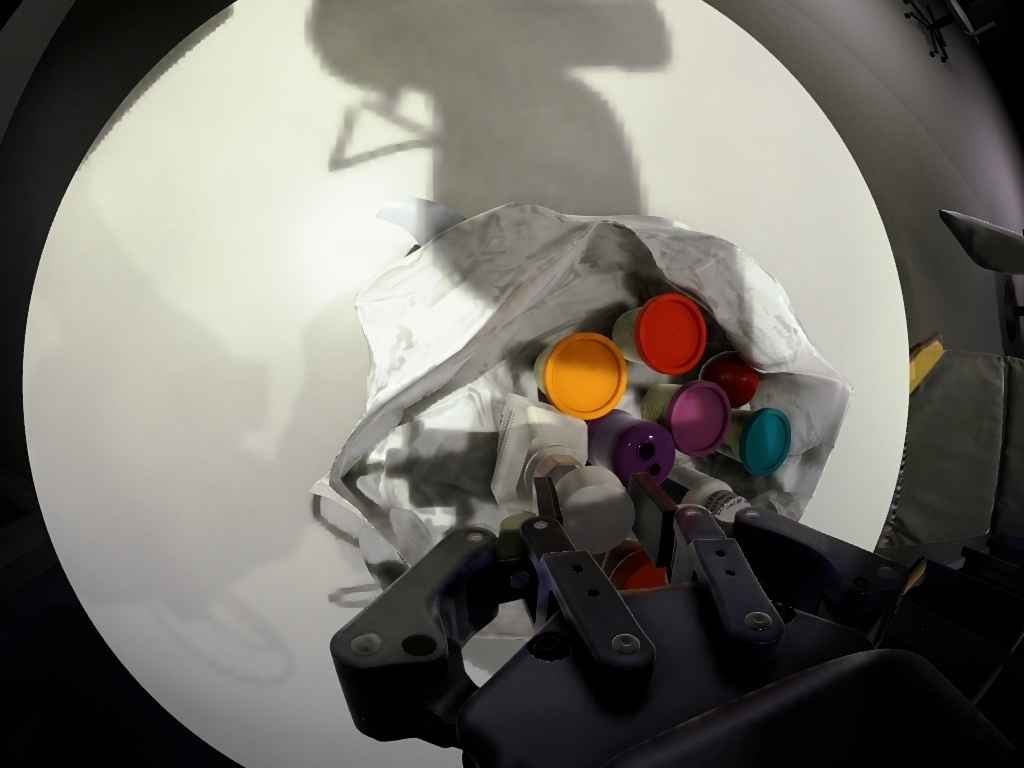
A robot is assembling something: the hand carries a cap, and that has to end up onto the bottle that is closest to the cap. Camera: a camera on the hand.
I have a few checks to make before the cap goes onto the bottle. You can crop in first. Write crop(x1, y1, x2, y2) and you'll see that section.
crop(520, 420, 670, 570)
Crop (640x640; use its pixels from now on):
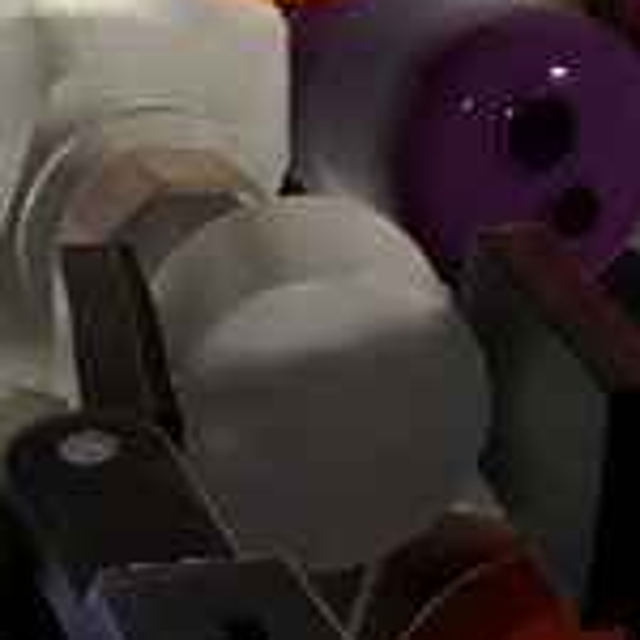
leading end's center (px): (289, 344)
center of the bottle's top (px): (201, 289)
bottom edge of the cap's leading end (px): (279, 484)
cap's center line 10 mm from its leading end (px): (309, 391)
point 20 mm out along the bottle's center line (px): (267, 354)
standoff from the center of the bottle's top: 20 mm
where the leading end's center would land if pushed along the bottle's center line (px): (223, 282)

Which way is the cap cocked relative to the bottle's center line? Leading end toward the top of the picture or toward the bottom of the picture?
up

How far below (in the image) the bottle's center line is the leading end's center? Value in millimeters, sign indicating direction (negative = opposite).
-1

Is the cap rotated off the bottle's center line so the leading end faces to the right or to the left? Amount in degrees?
9.7° right

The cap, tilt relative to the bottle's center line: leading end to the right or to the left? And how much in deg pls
9.7° right
